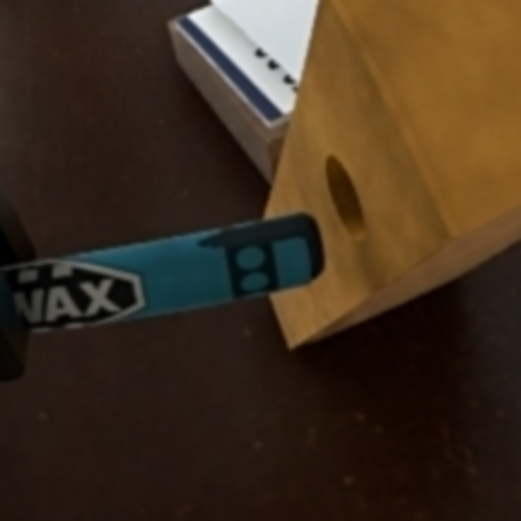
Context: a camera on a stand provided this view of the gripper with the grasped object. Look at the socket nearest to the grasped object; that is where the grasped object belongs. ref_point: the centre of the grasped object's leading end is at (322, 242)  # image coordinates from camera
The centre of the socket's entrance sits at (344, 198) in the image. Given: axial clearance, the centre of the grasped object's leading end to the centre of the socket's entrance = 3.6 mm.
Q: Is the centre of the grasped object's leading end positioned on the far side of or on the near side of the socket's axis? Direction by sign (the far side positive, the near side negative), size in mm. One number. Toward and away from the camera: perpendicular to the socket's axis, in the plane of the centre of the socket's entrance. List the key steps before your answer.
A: Leading end at (322, 242), socket at (344, 198)
Gap along the axis ≈ 3.6 mm
Pushed straight in, it lands at (352, 230)
Its miss has a component of 4.1 px to the far side
Scale that way ≈ 2.46 px/mm
Offset = 4.1 / 2.46 = 1.7 mm
Answer: 1.7

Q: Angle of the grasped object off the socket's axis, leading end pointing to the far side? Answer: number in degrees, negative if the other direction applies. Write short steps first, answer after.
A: If it were straight, the grasped object would be seen about 77° from end-on
It's seen about 83° from end-on
Its tail end leans 83 - 77 = 6° to the far side, so its leading end points to the near side
Answer: -6

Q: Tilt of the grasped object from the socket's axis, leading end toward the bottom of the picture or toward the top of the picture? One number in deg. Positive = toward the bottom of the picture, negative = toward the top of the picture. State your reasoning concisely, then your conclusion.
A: Leading end at (322, 242)
30 mm back along its center line: (60, 291)
If it were straight, that would be at (64, 332)
The difference has a component of 40.7 px toward the top of the picture
At about 8.78 px/mm, that's 40.7 / 8.78 = 4.6 mm
Its tail end leans asin(4.6 / 30) = 9° that way, so its leading end points toward the bottom of the picture
Answer: 9

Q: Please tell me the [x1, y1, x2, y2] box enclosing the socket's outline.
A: [325, 155, 364, 240]

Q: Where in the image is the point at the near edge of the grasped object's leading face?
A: (327, 240)

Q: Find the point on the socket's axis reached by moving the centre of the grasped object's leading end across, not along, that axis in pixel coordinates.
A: (314, 210)
